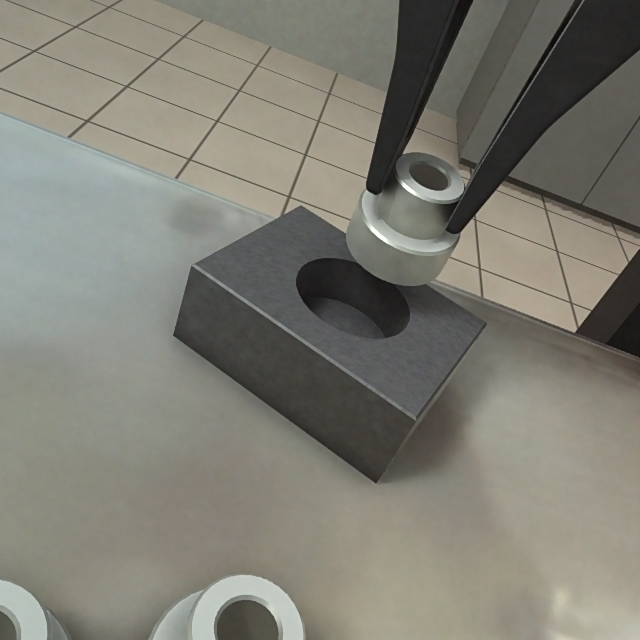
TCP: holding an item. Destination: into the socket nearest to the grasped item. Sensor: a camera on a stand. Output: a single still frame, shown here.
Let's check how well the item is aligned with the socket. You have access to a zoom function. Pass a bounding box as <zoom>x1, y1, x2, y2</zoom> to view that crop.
<zoom>260, 90, 560, 390</zoom>
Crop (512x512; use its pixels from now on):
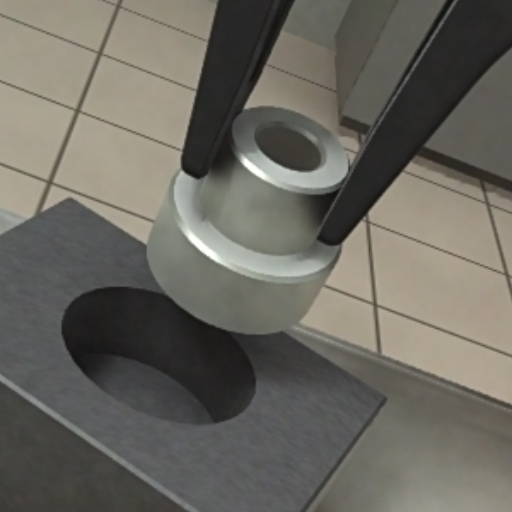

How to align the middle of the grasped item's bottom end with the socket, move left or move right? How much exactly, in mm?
4.6 mm left

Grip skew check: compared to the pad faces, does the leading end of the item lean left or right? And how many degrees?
0°

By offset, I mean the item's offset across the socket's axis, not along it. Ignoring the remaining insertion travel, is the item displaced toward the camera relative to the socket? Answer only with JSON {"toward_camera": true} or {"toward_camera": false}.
{"toward_camera": false}

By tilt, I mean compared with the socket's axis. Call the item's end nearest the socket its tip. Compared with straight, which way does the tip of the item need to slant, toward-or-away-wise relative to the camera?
Toward the camera

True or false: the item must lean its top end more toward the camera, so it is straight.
False
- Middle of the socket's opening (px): (160, 351)
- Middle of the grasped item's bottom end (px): (230, 267)
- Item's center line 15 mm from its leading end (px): (263, 200)
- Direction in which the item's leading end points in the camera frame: [-0.26, 0.62, 0.74]
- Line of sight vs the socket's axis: 56°

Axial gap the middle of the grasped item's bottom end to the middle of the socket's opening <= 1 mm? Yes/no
No
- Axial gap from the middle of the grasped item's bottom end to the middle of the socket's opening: 12.6 mm
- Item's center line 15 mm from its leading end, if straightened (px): (267, 192)
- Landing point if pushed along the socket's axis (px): (202, 325)
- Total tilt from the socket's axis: 10°
